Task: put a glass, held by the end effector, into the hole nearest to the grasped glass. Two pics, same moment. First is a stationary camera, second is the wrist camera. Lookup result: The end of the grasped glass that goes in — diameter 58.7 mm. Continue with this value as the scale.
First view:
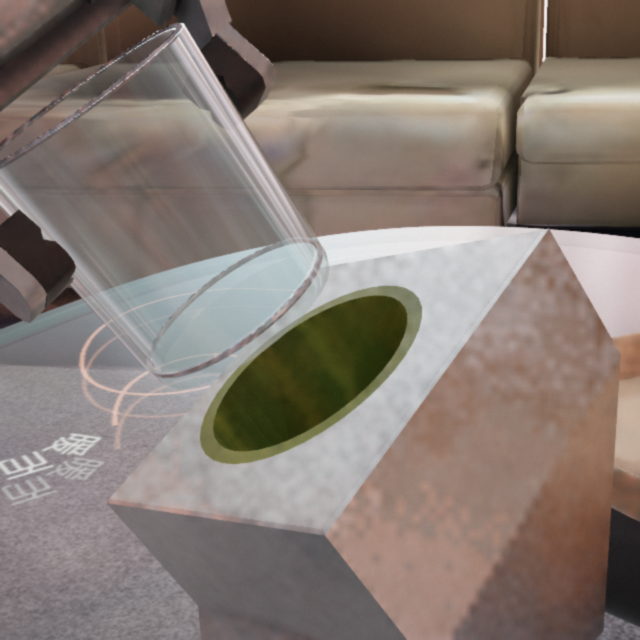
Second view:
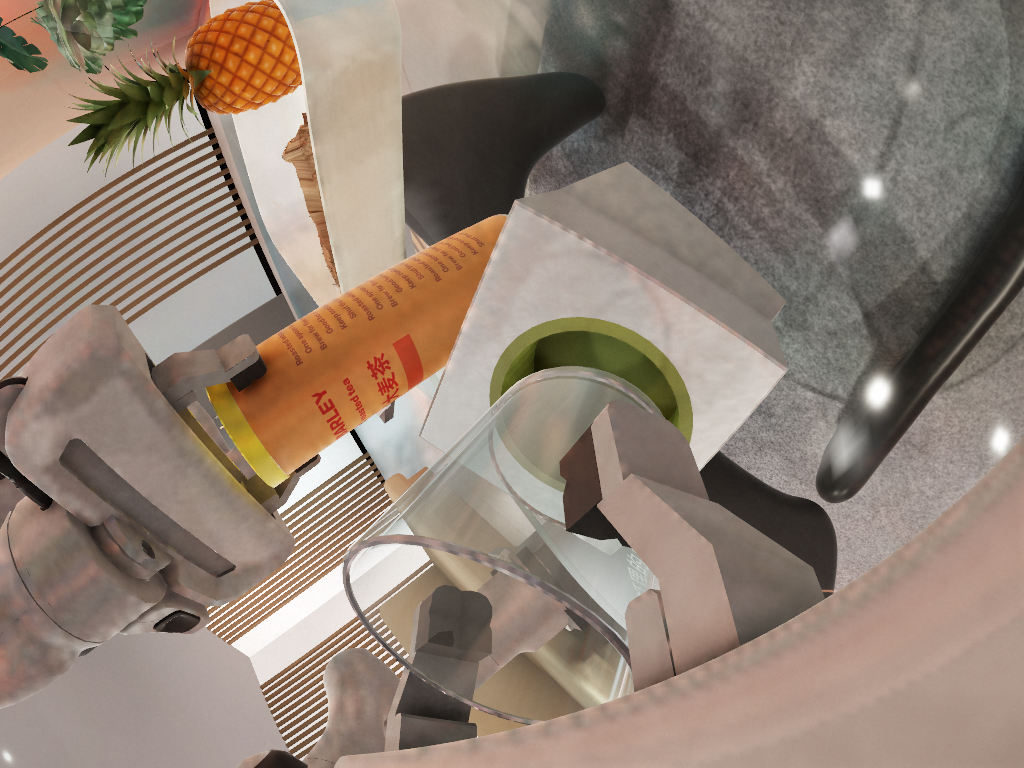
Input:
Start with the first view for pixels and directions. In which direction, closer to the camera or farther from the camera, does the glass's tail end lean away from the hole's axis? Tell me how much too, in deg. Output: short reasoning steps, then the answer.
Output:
If it were straight, the glass would be seen about 71° from end-on
It's seen about 70° from end-on
Its tail end leans 71 - 70 = 1° closer to the camera, so its leading end points farther from the camera
Answer: Closer, 1°
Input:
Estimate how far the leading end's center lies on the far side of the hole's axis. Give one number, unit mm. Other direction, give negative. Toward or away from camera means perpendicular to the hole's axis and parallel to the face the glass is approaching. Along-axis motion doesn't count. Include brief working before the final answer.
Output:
The first view: leading end at (243, 318), hole at (307, 369)
The second view: leading end at (582, 450), hole at (586, 418)
Let g be the gap along the axis, d the offset away from the first view's camera, and s the offset to the right in the first view
s ≈ -5.8 mm
In the first view it looks 20.9 mm out along the axis: 0.91 g + 0.4 d = 20.9
In the second view it looks 3.2 mm across the axis (right is positive): 0.79 d - 0.62 s = 3.2
Solving: g = 23.2 mm, d = -0.5 mm
Answer: -0.5
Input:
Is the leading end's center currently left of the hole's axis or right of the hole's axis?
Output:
Left
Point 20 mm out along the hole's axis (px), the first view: (267, 313)
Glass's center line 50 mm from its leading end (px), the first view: (128, 165)
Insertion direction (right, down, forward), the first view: [0.54, 0.76, 0.37]
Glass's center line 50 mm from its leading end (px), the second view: (519, 579)
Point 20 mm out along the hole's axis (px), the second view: (569, 451)
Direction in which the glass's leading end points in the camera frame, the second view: [0.38, -0.44, 0.82]
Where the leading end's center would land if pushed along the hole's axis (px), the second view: (600, 411)
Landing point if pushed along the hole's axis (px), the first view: (291, 382)
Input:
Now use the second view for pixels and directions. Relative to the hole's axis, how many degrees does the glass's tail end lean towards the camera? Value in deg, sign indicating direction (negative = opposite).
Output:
+1
